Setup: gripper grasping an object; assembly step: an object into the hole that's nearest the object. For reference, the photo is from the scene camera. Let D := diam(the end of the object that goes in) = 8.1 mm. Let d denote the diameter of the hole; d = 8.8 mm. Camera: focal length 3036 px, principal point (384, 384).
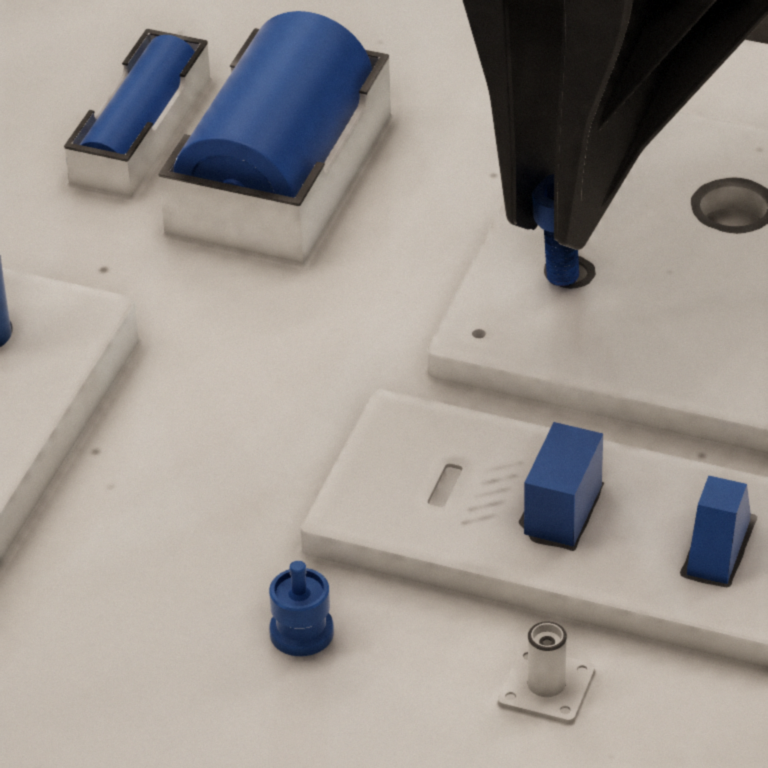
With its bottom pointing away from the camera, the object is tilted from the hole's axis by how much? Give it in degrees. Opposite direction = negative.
4
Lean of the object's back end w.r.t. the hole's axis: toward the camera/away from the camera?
Toward
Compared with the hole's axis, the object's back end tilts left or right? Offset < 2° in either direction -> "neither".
Left
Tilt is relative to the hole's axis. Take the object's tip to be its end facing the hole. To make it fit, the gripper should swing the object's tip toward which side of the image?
Left
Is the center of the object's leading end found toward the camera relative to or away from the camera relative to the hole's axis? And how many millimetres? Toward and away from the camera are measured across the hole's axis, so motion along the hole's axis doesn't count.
Toward, 3.3 mm
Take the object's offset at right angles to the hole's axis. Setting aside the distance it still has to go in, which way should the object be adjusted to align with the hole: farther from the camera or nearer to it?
Farther
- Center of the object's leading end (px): (563, 276)
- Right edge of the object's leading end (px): (579, 276)
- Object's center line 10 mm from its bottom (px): (561, 247)
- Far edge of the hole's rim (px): (569, 259)
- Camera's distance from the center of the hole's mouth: 75.4 cm
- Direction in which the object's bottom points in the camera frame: [0.09, 0.69, 0.72]
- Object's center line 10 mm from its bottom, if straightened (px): (563, 245)
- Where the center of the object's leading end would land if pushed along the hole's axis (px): (563, 279)
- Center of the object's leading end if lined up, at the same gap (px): (569, 268)
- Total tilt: 5°
